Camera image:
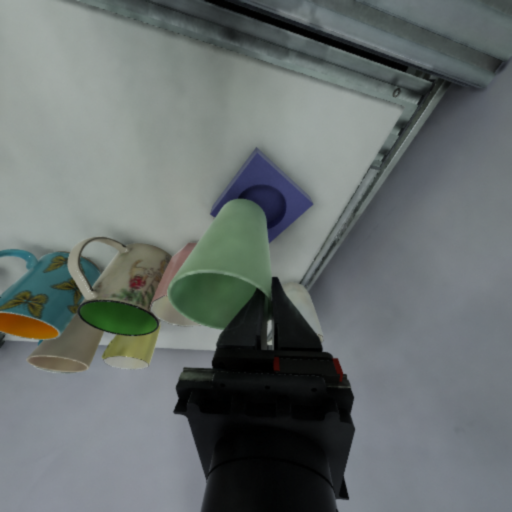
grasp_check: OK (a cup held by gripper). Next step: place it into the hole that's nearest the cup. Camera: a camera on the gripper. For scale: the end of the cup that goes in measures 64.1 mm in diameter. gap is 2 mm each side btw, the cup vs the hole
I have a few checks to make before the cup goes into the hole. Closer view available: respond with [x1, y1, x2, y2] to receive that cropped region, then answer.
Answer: [130, 120, 360, 350]
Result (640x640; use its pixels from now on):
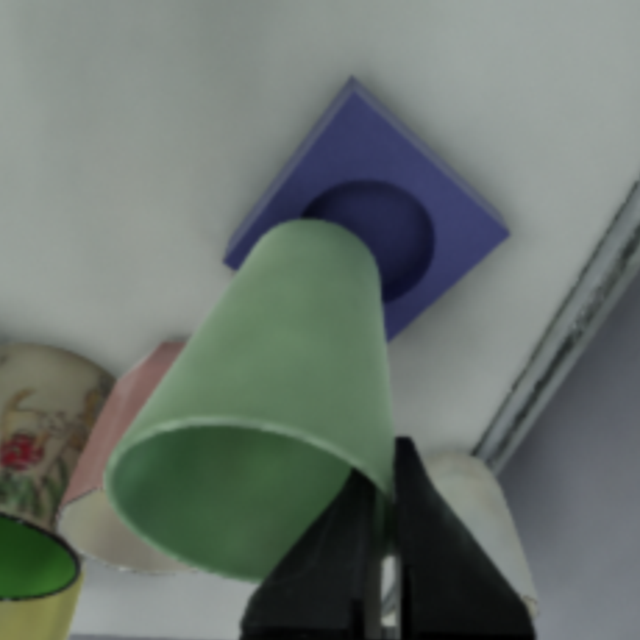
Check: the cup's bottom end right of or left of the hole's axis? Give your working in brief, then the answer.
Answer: Leading end at [315, 276], hole at [364, 249]
Gap along the axis ≈ 12.1 mm
Pushed straight in, it lands at [315, 263]
Its miss has a component of 49.0 px left
Scale that way ≈ 2.07 px/mm
Offset = 49.0 / 2.07 = 23.7 mm
So: left
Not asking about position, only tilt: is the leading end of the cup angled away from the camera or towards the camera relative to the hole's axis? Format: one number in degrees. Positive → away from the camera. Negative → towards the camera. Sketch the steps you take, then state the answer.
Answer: Leading end at [315, 276]
50 mm back along its center line: [296, 345]
If it were straight, that would be at [312, 346]
The difference has a component of 0.0 px towards the camera
At about 1.9 px/mm, that's 0.0 / 1.9 = 0.0 mm
Its back end leans asin(0.0 / 50) = 0° that way
So: 0
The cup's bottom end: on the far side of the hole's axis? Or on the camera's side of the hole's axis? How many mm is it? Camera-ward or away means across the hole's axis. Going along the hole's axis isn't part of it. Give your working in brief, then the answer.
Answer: Leading end at [315, 276], hole at [364, 249]
Gap along the axis ≈ 12.1 mm
Pushed straight in, it lands at [315, 263]
Its miss has a component of 12.5 px away from the camera
Scale that way ≈ 1.82 px/mm
Offset = 12.5 / 1.82 = 6.9 mm
So: 6.9 mm to the far side
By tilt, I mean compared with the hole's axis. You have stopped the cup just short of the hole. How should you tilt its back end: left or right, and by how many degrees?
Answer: Right, 7°
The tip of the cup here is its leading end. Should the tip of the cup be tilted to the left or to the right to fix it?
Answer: The tip should be tilted to the left.
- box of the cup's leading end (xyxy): [251, 217, 378, 327]
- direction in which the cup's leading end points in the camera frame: [0.10, -0.69, 0.72]
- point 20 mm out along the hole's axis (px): [366, 272]
